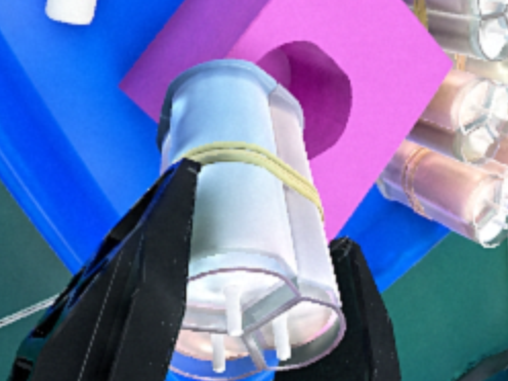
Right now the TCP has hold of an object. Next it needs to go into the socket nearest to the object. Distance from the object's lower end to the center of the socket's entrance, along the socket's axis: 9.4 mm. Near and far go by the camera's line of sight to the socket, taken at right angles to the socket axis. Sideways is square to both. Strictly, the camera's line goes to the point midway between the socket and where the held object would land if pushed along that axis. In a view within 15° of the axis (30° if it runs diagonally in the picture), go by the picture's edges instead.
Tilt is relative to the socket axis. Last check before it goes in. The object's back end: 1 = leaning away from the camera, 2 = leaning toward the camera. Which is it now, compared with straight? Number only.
2
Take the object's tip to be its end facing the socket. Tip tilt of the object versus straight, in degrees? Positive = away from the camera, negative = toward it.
+9°
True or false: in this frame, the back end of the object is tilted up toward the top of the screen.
False
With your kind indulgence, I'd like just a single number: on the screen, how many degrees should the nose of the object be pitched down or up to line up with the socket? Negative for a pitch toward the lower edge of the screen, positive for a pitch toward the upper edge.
-26°
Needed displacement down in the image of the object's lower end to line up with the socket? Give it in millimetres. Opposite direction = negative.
-13
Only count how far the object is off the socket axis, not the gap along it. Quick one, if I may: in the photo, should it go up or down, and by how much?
Up, 13 mm
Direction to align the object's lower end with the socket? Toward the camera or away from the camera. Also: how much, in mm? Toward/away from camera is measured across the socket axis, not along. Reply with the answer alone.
Away, 22 mm
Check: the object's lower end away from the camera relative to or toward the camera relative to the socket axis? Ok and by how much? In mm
Toward, 22 mm
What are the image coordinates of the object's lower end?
[228, 125]
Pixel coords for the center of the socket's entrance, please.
[297, 107]
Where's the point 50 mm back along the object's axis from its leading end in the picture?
[239, 274]
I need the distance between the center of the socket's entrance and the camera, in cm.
16.8 cm
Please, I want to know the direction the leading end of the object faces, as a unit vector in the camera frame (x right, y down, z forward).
[-0.10, -0.48, 0.87]
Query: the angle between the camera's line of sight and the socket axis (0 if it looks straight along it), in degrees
34 deg
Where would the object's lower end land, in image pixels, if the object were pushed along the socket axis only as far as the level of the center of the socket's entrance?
[213, 115]
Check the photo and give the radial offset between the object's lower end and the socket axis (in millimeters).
26 mm
